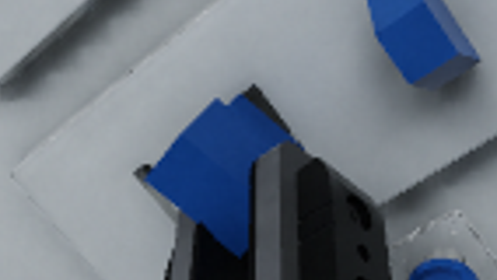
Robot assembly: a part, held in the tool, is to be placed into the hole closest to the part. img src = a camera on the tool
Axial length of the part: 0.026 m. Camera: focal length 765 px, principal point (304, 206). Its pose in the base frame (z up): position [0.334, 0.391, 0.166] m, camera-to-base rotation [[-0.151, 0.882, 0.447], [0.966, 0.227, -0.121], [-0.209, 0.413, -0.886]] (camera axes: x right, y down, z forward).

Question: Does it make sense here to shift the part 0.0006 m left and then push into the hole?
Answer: No. That move goes the wrong way. Tilt the part's back end 4° right and 5° up in the image, pivoting on its leading end. Move the part 0.0006 m right. Then push it straight in.
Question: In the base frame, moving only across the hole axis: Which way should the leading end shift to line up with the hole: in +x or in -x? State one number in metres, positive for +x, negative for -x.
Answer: 0.0002
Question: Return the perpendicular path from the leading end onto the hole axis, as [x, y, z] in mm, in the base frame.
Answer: [0.2, 0.6, 0.0]
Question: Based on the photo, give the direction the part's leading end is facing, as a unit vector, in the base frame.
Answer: [-0.10, 0.06, -0.99]
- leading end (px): (260, 134)
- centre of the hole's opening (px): (264, 134)
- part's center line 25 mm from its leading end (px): (212, 195)
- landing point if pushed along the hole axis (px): (262, 132)
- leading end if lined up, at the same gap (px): (263, 136)
